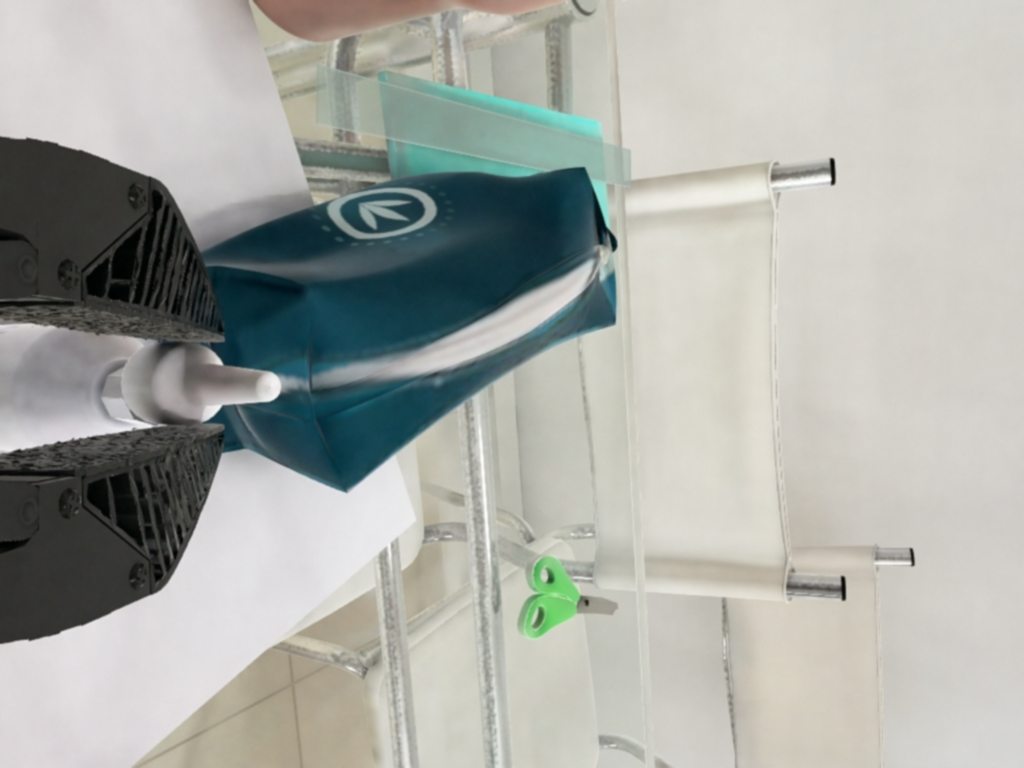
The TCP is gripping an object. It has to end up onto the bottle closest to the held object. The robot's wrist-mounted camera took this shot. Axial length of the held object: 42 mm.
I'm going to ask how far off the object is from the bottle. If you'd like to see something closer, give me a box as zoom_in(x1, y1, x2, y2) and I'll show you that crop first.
zoom_in(50, 260, 340, 550)
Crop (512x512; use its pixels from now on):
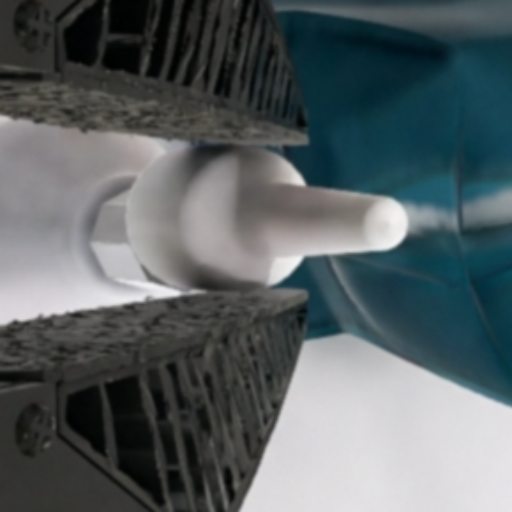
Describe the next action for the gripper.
Move the object 3.1 mm toward the bottom of the picture and 2.9 mm further from the camera. Then slide it straight on.
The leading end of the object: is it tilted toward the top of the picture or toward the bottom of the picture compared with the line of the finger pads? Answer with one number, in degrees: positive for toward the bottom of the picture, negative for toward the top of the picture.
0
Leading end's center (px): (193, 217)
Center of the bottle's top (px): (182, 239)
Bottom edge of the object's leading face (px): (188, 290)
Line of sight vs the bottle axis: 29 degrees
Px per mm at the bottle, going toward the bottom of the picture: 7.2
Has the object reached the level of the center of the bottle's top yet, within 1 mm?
No
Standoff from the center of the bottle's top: 7.6 mm
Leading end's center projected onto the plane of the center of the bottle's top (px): (164, 216)
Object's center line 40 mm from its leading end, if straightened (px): (374, 225)
